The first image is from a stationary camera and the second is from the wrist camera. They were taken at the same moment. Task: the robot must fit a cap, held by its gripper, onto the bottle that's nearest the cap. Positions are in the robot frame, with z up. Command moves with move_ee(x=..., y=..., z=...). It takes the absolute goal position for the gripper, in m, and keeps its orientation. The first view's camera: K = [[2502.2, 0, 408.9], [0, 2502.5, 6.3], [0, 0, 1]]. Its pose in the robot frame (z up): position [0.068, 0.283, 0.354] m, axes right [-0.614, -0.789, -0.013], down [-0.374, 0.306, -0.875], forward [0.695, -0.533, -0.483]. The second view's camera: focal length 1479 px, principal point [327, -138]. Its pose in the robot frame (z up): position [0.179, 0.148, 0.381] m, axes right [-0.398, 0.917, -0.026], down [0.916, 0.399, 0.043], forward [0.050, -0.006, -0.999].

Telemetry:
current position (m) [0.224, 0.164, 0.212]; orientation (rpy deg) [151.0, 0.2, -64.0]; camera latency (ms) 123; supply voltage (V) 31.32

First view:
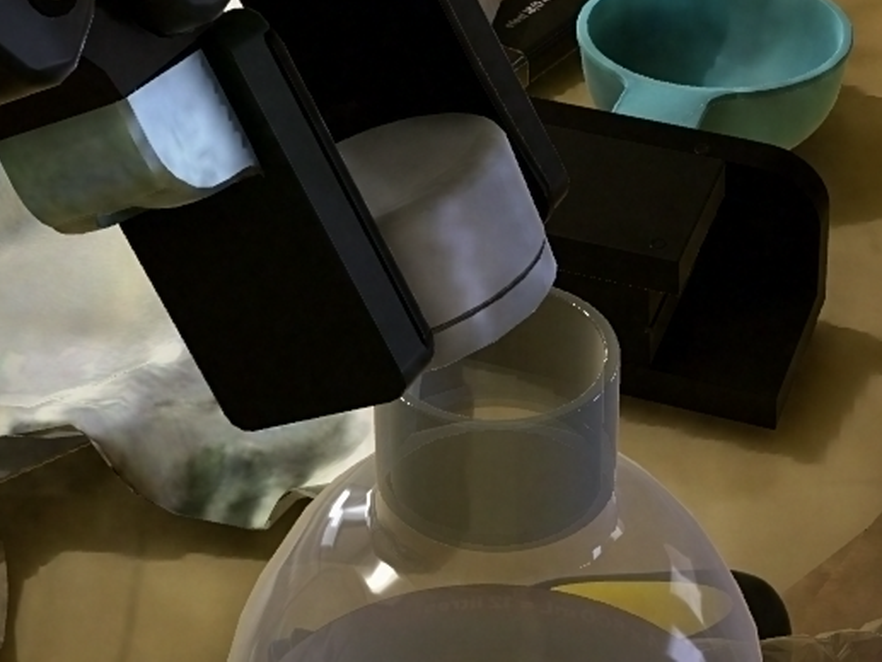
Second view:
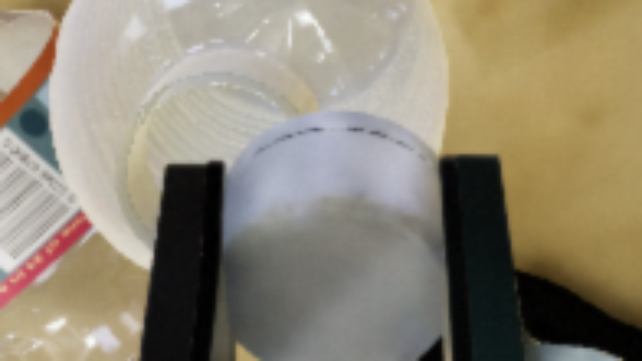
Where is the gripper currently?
[0.224, 0.164, 0.212]
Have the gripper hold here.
move_ee(x=0.224, y=0.164, z=0.212)
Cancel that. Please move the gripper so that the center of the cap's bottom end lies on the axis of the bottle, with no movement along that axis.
move_ee(x=0.231, y=0.150, z=0.212)
